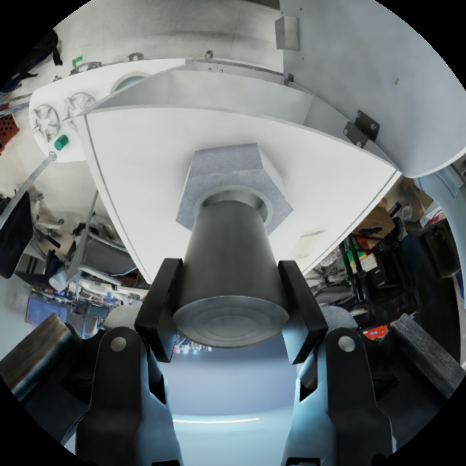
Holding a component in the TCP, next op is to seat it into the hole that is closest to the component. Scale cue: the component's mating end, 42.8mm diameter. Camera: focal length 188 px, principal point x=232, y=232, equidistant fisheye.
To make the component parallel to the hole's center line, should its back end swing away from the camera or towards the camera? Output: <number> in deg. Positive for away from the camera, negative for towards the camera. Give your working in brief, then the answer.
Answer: If it were straight, the component would be seen about 54° from end-on
It's seen about 35° from end-on
Its back end leans 54 - 35 = 19° towards the camera, so its leading end points away from the camera
So: 19
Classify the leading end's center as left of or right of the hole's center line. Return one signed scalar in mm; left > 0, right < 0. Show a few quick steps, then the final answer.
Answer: Leading end at x=228, y=231, hole at x=233, y=216
Gap along the axis ≈ 11.3 mm
Pushed straight in, it lands at x=228, y=217
Its miss has a component of 4.4 px left
Scale that way ≈ 1.58 px/mm
Offset = 4.4 / 1.58 = 2.8 mm
So: 2.8
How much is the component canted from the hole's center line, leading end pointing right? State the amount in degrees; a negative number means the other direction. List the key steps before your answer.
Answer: Leading end at x=228, y=231
50 mm back along its center line: x=230, y=302
If it were straight, that would be at x=229, y=316
The difference has a component of 1.3 px right
At about 2.28 px/mm, that's 1.3 / 2.28 = 0.6 mm
Its back end leans asin(0.6 / 50) = 1° that way, so its leading end points left
So: -1
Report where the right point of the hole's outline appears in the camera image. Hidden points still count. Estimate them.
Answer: x=267, y=215
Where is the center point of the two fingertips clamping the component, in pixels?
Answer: x=230, y=273
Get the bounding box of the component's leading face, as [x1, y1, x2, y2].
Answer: [193, 199, 263, 257]
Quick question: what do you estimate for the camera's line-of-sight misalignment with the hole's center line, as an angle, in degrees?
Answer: 49 deg
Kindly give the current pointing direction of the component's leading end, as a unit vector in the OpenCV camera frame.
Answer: [-0.03, -0.58, 0.81]
